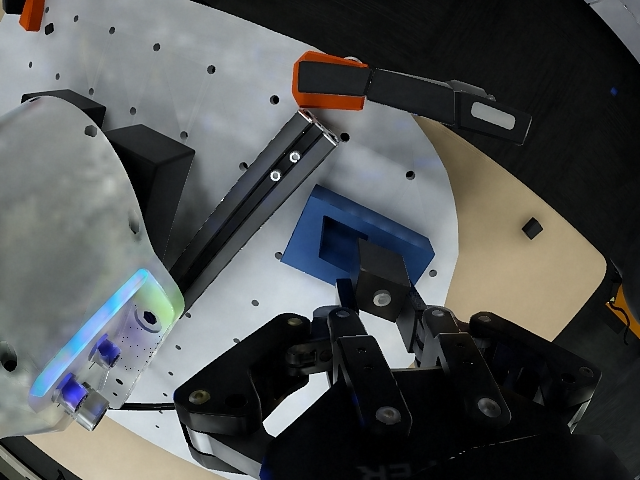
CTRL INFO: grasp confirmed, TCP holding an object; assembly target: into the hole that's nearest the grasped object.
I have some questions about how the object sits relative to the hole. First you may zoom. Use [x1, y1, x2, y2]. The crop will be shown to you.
[250, 180, 440, 370]
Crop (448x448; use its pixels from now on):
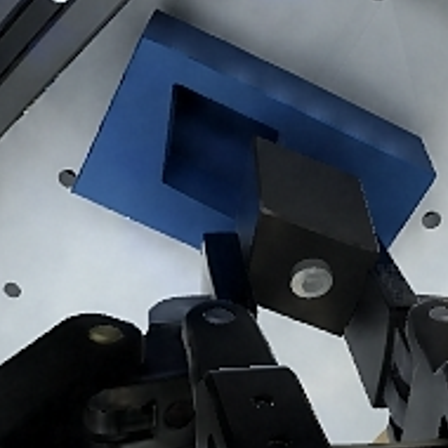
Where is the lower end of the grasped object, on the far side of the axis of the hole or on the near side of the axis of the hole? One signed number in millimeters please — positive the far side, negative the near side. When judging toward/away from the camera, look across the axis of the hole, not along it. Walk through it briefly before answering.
Leading end at (293, 200), hole at (219, 160)
Gap along the axis ≈ 4.3 mm
Pushed straight in, it lands at (292, 191)
Its miss has a component of 28.2 px to the far side
Scale that way ≈ 4.04 px/mm
Offset = 28.2 / 4.04 = 7.0 mm
Final answer: +7.0
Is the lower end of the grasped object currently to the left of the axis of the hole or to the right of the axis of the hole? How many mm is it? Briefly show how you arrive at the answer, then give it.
Leading end at (293, 200), hole at (219, 160)
Gap along the axis ≈ 4.3 mm
Pushed straight in, it lands at (292, 191)
Its miss has a component of 74.2 px right
Scale that way ≈ 4.5 px/mm
Offset = 74.2 / 4.5 = 16.5 mm
Final answer: 16.5 mm right
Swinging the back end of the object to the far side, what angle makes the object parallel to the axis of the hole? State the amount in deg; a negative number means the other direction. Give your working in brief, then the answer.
If it were straight, the object would be seen about 28° from end-on
It's seen about 39° from end-on
Its back end leans 39 - 28 = 11° to the far side, so its leading end points to the near side
Final answer: -11
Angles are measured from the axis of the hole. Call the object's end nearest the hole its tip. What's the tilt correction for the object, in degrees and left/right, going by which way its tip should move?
5° right
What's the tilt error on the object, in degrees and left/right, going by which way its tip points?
5° left
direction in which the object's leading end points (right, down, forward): [0.03, -0.56, 0.83]
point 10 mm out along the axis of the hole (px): (216, 181)
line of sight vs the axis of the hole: 26 deg
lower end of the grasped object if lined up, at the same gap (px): (218, 169)
